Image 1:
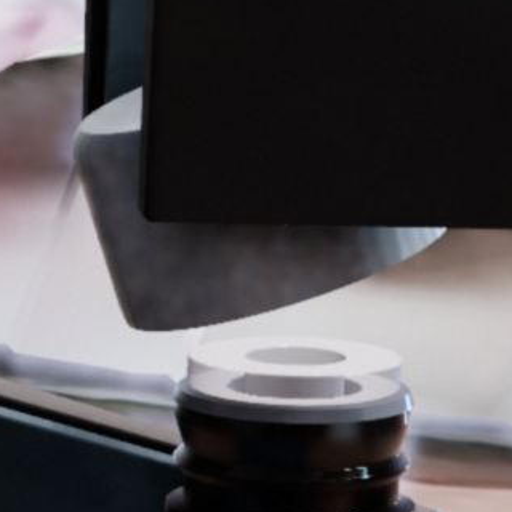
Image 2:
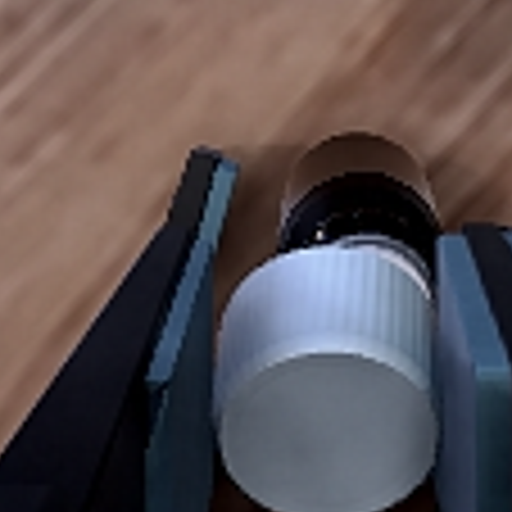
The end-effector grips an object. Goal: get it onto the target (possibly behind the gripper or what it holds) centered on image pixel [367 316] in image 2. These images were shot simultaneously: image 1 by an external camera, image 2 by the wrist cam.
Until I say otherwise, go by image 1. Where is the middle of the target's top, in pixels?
[294, 355]

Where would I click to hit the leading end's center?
[287, 269]

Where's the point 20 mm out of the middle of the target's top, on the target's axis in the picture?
[301, 104]

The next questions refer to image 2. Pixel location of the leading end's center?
[329, 336]

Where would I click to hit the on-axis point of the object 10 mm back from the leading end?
[329, 398]

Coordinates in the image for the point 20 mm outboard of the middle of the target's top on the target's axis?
[374, 387]

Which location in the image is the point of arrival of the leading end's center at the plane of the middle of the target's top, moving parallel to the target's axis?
[329, 317]

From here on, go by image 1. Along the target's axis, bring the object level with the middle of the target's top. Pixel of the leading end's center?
[285, 344]

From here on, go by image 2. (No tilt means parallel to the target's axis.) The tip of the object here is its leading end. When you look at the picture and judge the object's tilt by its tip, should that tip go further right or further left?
The tip should go further left.

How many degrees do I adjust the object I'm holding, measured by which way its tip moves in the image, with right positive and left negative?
-2°

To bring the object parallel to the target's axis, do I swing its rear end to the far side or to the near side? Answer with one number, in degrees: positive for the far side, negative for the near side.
-19

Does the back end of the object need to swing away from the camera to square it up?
No

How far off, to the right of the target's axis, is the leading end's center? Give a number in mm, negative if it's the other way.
-5.0

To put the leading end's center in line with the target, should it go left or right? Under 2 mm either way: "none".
Right

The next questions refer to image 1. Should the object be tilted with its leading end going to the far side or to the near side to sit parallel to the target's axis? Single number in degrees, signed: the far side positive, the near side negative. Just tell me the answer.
-2

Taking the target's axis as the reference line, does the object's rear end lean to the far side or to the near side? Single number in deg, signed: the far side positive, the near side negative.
-2
